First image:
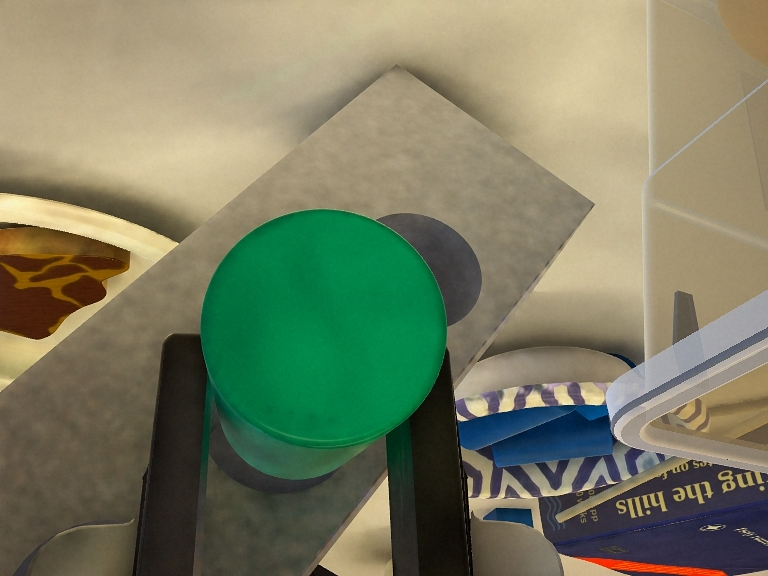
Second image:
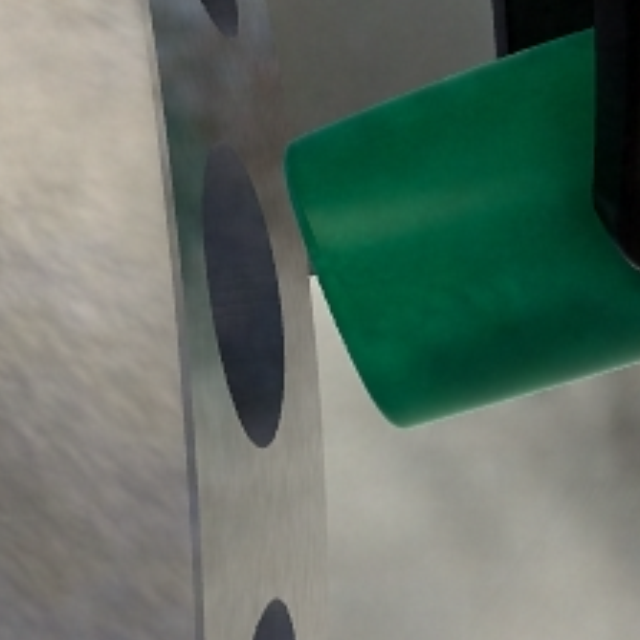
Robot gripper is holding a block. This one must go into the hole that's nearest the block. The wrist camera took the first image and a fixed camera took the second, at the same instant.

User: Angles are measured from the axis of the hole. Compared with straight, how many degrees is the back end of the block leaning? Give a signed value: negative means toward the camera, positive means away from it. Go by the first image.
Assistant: -15.0°
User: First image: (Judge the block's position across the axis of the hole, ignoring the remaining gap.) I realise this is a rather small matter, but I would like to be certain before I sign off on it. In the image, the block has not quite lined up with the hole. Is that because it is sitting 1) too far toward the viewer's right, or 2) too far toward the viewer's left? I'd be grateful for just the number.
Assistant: 1
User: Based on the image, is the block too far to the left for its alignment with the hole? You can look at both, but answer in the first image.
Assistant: No
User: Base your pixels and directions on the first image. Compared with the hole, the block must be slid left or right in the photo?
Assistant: Left
